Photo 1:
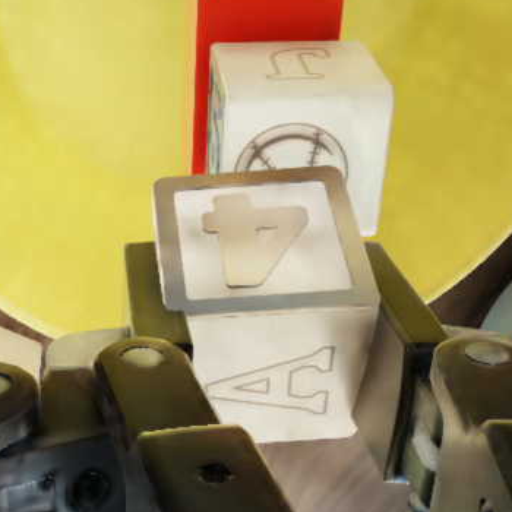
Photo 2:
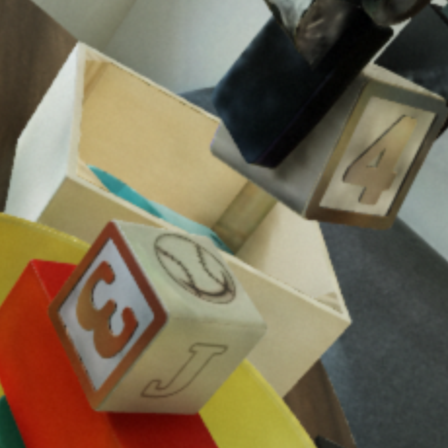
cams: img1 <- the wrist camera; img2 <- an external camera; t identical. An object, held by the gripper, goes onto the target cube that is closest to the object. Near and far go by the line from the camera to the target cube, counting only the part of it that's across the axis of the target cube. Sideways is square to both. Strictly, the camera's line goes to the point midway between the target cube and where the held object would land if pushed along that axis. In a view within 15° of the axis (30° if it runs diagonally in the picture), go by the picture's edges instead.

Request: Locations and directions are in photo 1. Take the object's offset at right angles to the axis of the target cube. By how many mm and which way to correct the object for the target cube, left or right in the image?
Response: 13.6 mm right
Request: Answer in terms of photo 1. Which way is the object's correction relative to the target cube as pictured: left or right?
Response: Right
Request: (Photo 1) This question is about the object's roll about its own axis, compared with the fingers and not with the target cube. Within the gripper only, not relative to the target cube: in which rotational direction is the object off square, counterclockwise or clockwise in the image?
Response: Counterclockwise
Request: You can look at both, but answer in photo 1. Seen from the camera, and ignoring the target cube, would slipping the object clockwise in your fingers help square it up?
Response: Yes
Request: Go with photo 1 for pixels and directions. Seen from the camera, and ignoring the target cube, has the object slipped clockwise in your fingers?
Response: No
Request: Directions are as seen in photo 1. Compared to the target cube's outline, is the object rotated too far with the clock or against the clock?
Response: against
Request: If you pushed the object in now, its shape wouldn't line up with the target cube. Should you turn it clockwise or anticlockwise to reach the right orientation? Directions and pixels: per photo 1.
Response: Turn it clockwise.
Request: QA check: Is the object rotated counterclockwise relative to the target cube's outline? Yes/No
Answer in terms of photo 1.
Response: Yes
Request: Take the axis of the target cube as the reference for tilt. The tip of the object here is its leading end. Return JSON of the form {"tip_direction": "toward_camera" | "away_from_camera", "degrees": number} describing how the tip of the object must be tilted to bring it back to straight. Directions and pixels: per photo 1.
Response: {"tip_direction": "away_from_camera", "degrees": 14.4}
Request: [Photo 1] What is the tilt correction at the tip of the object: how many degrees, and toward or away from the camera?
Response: 14.4° away from the camera
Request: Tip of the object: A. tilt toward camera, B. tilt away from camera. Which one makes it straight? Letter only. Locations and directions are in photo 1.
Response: B
